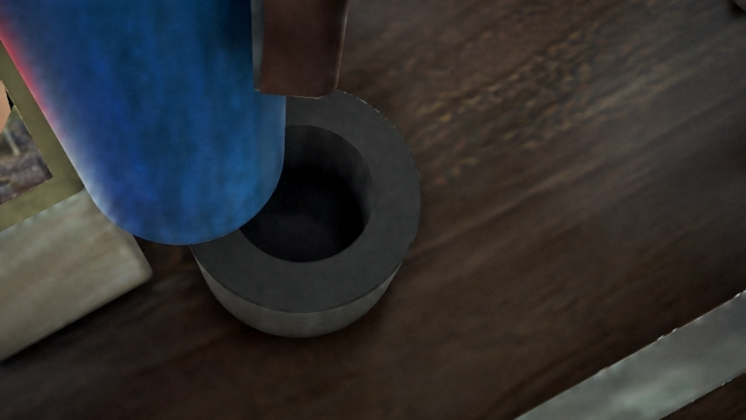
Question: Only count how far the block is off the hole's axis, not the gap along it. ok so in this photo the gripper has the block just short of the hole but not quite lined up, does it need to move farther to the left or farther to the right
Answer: farther to the right

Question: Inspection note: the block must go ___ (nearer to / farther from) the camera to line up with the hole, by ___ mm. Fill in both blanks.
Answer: Farther from, 6.6 mm

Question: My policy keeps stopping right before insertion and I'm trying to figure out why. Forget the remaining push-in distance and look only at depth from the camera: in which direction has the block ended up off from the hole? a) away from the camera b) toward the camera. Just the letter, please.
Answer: b

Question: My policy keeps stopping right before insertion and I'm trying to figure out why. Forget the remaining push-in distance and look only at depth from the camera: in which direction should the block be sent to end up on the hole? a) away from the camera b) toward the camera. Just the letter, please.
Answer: a

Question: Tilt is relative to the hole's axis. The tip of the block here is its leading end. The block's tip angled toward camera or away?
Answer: toward

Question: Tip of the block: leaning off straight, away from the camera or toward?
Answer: Toward

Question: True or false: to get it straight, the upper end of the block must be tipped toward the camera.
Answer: True
